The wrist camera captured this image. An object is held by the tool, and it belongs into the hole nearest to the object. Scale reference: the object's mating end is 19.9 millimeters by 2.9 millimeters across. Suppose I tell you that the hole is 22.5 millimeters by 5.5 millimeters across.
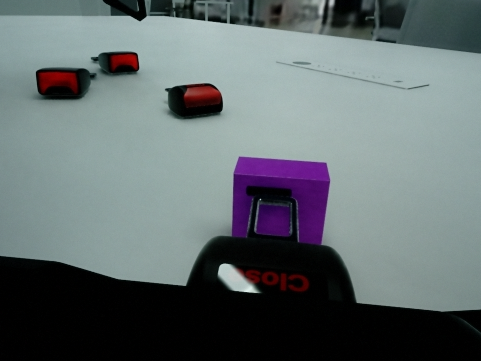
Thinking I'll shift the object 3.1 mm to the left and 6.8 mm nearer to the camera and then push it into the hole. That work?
No. That move goes the wrong way. Tilt the object's back end 6 degrees nearer to the camera, pivoting on its leading end. Move the object 3.1 mm to the left and 6.8 mm further from the camera. Then slide it straight in.

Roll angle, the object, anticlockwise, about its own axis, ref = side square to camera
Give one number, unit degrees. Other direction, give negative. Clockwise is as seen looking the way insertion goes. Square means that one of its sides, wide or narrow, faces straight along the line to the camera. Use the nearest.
-1
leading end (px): (275, 197)
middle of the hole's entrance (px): (268, 192)
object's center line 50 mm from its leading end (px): (269, 278)
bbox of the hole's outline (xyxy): [246, 185, 292, 199]
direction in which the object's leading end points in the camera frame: [0.11, -0.51, 0.85]
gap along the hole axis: 18.2 mm
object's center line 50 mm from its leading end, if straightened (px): (269, 266)
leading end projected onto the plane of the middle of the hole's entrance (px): (276, 180)
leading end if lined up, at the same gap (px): (266, 210)
